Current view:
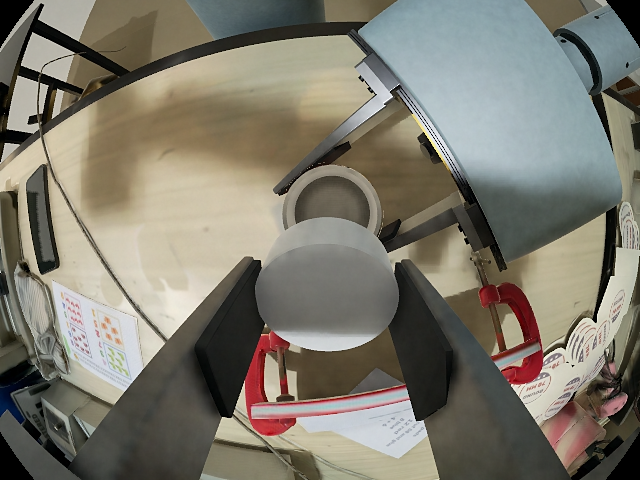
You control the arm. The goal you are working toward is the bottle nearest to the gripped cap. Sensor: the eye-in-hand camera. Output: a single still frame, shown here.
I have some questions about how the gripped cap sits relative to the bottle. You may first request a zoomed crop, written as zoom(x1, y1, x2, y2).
zoom(180, 80, 540, 440)
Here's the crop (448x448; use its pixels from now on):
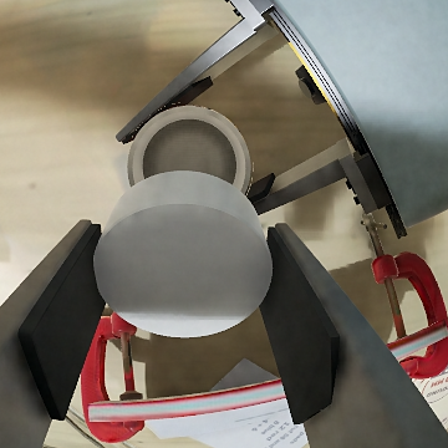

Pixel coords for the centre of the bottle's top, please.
(189, 168)

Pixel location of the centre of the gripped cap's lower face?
(183, 243)

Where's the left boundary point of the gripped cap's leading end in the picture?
(107, 241)

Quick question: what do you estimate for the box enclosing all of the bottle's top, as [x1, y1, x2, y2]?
[126, 106, 250, 230]

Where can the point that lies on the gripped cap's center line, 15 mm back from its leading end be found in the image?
(182, 272)

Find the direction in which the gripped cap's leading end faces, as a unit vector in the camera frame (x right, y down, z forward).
[0.05, -0.46, 0.88]

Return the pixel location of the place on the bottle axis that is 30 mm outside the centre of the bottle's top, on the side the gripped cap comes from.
(189, 171)

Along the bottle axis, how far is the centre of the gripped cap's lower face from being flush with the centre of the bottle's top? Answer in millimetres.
Unclear from nearly end-on: roughly 13 to 26 mm. A look from the side would help.

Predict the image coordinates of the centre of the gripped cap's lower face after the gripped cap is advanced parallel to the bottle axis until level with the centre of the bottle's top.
(184, 233)

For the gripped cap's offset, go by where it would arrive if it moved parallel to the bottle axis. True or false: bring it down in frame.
False

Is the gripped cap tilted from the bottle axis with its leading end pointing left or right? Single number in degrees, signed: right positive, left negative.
1

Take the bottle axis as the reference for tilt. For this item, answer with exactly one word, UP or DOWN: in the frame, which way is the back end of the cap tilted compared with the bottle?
DOWN

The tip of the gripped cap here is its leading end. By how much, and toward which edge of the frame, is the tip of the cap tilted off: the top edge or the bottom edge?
20° toward the top edge
